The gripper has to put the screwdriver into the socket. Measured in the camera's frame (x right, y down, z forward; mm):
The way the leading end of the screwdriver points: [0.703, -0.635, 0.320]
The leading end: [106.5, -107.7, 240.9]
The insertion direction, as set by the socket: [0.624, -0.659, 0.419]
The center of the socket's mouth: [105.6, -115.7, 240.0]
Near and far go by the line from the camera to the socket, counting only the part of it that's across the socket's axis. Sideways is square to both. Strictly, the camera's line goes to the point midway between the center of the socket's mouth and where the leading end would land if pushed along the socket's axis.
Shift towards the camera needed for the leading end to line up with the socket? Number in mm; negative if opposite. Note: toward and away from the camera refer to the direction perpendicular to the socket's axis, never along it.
3.0

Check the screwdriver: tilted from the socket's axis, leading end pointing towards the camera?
Yes

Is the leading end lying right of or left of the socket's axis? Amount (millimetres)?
6.1 mm right

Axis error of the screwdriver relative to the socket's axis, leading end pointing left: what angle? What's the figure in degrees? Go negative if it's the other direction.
-4
